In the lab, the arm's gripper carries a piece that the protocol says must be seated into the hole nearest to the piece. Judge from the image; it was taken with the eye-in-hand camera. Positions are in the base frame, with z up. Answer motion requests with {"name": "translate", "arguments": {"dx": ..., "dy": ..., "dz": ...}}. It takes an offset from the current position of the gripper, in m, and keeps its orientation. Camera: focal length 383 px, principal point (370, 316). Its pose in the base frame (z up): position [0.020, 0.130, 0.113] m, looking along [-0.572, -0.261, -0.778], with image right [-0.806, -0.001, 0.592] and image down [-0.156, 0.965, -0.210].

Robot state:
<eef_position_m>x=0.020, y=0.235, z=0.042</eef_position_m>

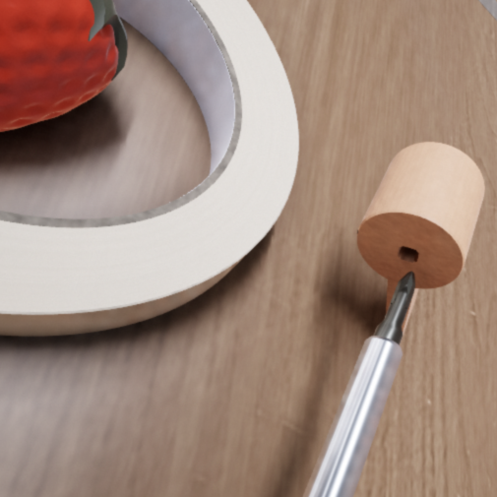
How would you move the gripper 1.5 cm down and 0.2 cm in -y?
{"name": "translate", "arguments": {"dx": 0.000, "dy": -0.002, "dz": -0.015}}
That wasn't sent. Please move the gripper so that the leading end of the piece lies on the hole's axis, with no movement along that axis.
{"name": "translate", "arguments": {"dx": 0.000, "dy": 0.000, "dz": -0.004}}
